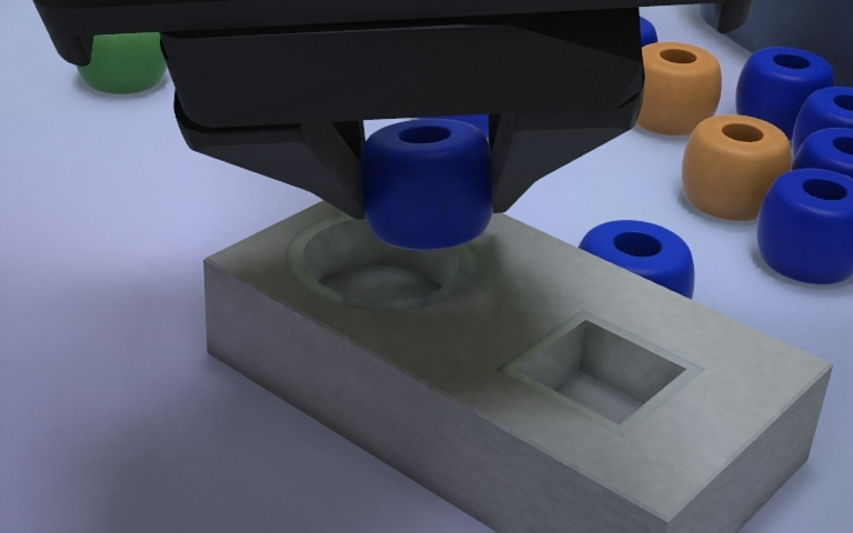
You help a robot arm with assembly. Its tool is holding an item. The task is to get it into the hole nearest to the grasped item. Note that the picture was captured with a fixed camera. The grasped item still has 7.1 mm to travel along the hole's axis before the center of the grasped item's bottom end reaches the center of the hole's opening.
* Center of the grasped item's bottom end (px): (430, 230)
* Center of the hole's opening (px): (381, 257)
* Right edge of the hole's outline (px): (459, 261)
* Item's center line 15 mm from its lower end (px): (426, 163)
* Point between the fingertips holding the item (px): (429, 189)
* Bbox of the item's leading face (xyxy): [371, 208, 488, 254]
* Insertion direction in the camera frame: [-0.05, 0.84, 0.53]
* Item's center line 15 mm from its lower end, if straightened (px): (434, 167)
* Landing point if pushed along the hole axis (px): (428, 258)
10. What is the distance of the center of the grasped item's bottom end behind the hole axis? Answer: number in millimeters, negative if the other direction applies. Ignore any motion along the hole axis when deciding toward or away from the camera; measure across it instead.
0.2
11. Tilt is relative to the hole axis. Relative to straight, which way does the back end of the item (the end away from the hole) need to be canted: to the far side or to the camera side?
Camera side
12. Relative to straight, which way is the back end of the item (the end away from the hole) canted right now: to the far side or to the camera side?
Far side
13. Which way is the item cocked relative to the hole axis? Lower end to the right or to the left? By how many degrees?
6° right
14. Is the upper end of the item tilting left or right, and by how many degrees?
Left, 6 degrees
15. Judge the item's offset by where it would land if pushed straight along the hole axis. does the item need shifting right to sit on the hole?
no
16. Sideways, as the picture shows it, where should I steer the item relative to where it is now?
Further left
